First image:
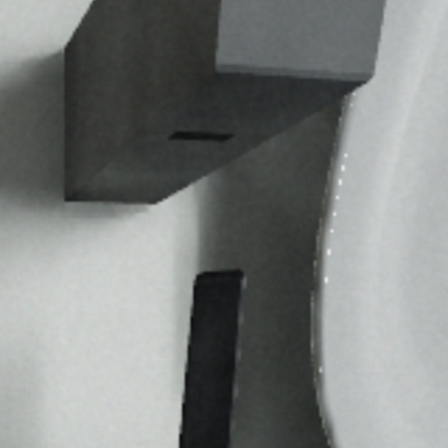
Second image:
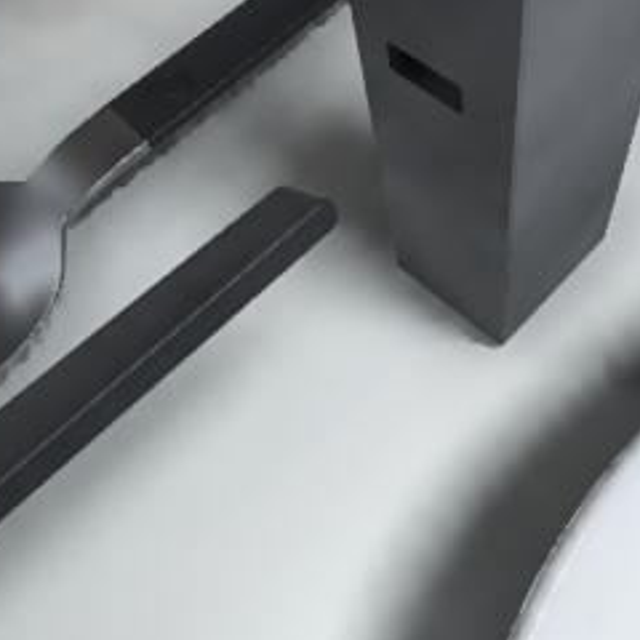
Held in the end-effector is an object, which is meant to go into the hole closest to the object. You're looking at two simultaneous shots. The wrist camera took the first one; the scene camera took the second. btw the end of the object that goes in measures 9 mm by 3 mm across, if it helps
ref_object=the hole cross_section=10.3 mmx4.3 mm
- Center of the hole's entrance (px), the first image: (201, 136)
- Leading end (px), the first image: (220, 271)
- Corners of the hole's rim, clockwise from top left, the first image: (166, 138), (176, 131), (237, 134), (225, 141)
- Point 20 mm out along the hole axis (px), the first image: (190, 283)
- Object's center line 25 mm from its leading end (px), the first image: (206, 430)
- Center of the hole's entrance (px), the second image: (424, 78)
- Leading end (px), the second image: (316, 197)
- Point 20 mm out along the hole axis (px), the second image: (285, 206)
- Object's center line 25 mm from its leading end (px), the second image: (96, 380)
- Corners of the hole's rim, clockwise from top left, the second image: (385, 39), (462, 88), (463, 116), (389, 68)
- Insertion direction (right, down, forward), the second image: [0.70, -0.68, 0.23]
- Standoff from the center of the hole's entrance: 18.5 mm
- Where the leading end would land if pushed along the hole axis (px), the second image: (451, 71)
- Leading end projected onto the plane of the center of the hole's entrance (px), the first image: (233, 131)
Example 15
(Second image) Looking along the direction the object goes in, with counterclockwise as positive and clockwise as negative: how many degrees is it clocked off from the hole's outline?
30°
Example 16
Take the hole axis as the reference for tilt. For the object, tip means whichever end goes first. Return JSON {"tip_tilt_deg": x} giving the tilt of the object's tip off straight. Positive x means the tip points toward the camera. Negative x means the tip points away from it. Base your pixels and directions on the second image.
{"tip_tilt_deg": -2}
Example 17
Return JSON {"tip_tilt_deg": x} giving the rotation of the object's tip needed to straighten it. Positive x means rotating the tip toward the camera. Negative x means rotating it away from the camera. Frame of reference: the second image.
{"tip_tilt_deg": 2}
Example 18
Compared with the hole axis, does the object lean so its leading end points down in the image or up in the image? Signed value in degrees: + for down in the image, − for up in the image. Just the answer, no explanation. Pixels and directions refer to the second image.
+3
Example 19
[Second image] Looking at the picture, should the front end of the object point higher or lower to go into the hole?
higher
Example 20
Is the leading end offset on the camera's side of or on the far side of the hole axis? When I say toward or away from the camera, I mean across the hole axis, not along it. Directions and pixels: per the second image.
Camera's side
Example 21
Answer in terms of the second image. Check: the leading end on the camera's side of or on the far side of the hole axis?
Camera's side
